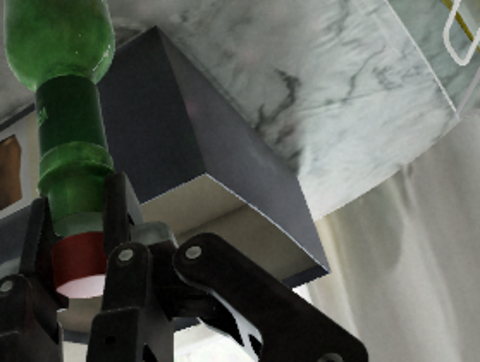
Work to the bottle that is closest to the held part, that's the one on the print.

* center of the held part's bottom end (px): (86, 245)
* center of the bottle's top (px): (83, 225)
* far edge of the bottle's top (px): (84, 238)
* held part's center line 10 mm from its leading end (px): (91, 274)
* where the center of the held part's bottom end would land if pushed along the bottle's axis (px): (84, 226)

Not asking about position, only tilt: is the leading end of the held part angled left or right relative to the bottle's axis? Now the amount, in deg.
left, 1°

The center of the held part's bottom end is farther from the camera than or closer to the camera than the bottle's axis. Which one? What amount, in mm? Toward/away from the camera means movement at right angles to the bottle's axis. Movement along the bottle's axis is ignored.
farther, 0.7 mm
